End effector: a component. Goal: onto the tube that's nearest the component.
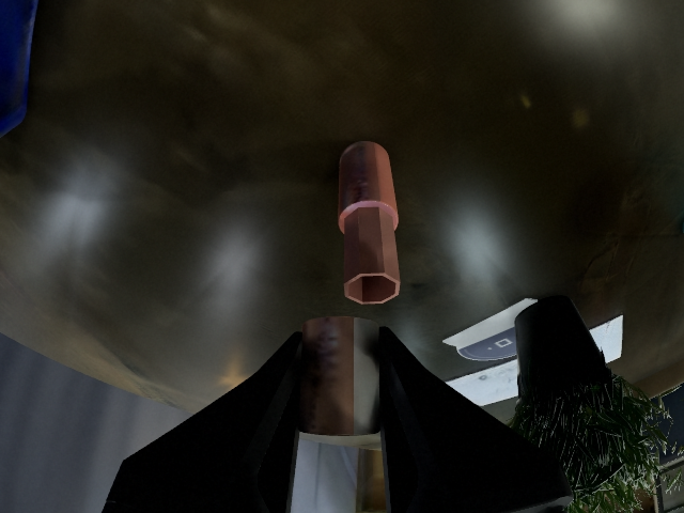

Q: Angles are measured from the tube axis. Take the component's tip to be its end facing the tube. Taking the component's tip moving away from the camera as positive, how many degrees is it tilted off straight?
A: -14°
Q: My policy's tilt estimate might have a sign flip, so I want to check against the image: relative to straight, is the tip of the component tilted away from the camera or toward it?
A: The tip is tilted toward the camera.
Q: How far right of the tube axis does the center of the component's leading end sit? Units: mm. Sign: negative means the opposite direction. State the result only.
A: -11
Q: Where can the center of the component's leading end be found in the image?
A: (340, 325)
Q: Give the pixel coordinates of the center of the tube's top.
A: (372, 289)
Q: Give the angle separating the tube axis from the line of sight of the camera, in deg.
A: 57°
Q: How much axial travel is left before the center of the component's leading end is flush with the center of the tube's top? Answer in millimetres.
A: 13 mm
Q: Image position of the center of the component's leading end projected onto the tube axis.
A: (373, 321)
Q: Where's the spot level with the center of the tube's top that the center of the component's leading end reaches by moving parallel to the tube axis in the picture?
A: (341, 293)
